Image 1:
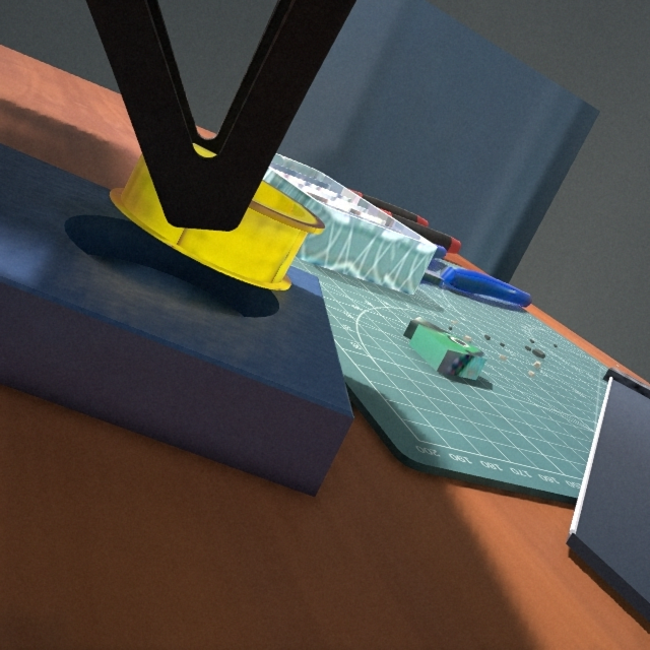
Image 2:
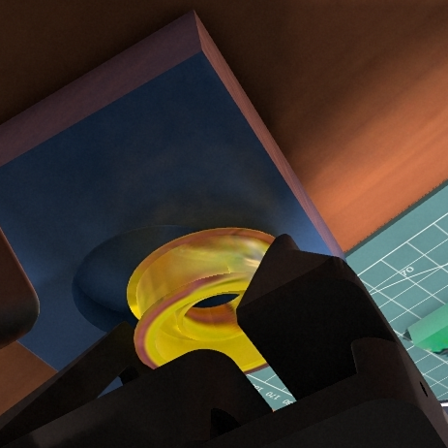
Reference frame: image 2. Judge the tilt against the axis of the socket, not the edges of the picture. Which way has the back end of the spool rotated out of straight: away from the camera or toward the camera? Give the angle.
Away from the camera, 4°
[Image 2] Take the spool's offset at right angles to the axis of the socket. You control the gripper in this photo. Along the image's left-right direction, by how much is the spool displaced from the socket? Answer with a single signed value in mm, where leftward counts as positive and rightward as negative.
-15 mm
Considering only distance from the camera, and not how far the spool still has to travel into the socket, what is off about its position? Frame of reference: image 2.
It is too close to the camera
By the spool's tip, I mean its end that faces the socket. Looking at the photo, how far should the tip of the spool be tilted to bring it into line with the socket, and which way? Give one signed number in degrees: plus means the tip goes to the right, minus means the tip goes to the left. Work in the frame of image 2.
3°
